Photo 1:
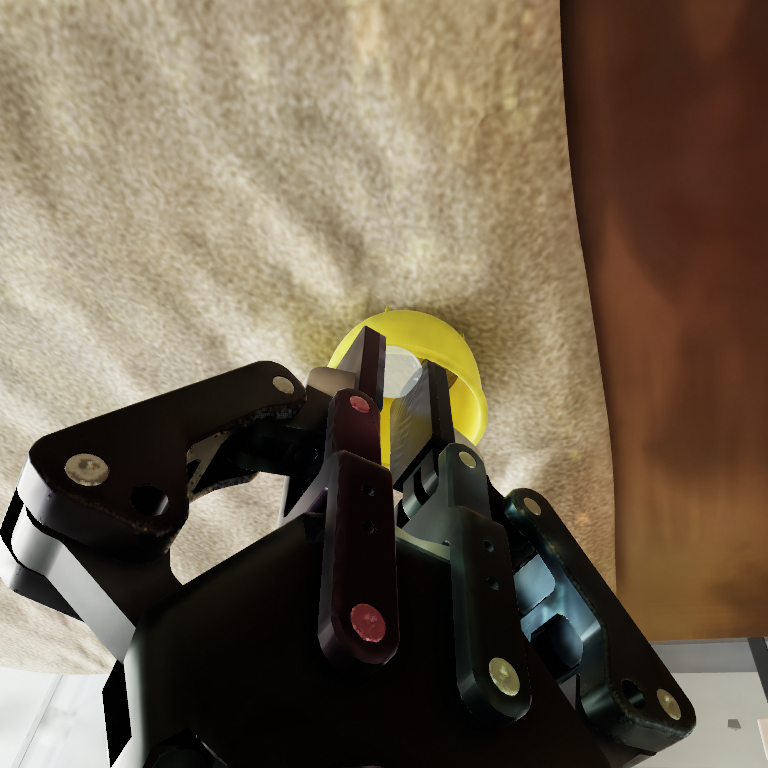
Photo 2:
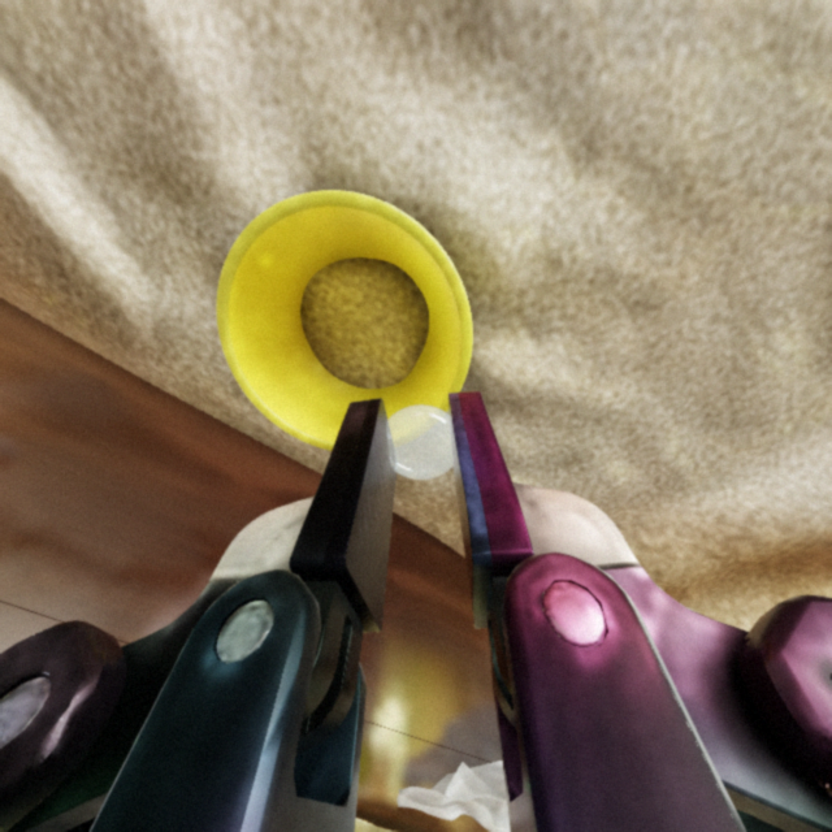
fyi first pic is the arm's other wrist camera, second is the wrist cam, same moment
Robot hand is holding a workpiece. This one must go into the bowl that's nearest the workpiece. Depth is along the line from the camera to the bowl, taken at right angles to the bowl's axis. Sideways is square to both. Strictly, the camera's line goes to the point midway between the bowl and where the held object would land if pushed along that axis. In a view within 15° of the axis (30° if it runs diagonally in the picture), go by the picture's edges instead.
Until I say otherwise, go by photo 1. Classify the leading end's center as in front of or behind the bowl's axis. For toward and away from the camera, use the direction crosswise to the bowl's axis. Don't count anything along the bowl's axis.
in front
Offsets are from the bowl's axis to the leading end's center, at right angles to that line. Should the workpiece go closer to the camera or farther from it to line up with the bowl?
Farther
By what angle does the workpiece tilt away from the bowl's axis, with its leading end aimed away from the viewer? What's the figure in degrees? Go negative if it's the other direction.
0.9
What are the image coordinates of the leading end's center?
[392, 365]
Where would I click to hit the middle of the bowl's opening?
[398, 416]
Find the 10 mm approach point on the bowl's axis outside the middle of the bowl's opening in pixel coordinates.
[395, 438]
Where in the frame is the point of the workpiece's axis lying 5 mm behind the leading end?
[390, 376]
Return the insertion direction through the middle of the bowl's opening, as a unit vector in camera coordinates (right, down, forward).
[0.12, -0.68, 0.72]
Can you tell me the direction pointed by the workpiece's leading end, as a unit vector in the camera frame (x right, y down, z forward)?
[0.12, -0.67, 0.73]
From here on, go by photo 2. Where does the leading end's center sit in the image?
[420, 436]
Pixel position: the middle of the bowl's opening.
[344, 346]
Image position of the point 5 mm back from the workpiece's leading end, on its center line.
[420, 447]
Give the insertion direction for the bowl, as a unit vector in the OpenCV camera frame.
[0.03, -0.42, 0.91]
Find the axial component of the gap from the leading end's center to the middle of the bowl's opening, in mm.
5.2 mm
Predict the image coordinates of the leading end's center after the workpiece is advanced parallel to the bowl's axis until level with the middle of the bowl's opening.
[421, 426]
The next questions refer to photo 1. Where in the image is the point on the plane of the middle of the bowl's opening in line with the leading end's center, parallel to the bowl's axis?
[393, 354]
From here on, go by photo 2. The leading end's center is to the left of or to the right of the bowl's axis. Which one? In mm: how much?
right, 24.4 mm
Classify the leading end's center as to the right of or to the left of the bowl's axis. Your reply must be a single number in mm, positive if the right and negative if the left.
24.4
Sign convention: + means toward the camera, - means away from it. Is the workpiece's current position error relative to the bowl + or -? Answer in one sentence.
The error is -.
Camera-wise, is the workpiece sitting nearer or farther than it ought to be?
farther
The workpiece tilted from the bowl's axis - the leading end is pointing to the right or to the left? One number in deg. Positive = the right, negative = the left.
-0.8
